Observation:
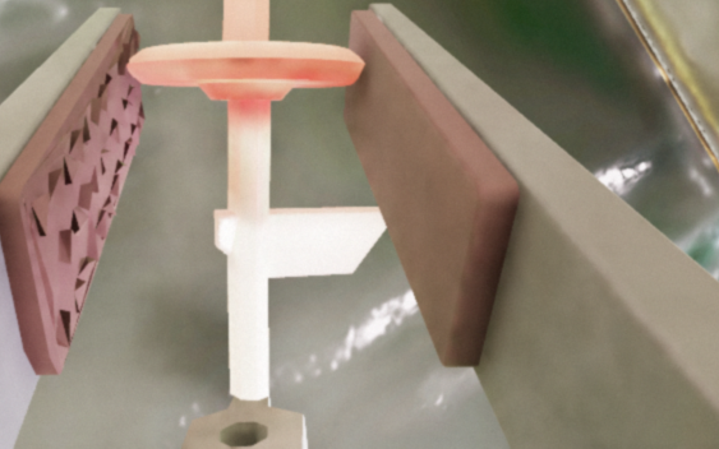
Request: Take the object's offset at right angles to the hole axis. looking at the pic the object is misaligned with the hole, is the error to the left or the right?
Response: to the right
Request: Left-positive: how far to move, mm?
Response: 2 mm
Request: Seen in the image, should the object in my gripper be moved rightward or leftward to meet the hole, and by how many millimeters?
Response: Leftward, 2 mm
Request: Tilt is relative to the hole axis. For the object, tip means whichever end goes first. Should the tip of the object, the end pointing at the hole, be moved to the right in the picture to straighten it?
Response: Yes
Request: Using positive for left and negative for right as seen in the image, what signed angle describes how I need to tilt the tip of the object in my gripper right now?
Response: -6.5°
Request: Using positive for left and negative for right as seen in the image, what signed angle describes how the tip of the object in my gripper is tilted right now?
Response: 6.5°
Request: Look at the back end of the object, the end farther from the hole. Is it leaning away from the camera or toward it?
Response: Toward it
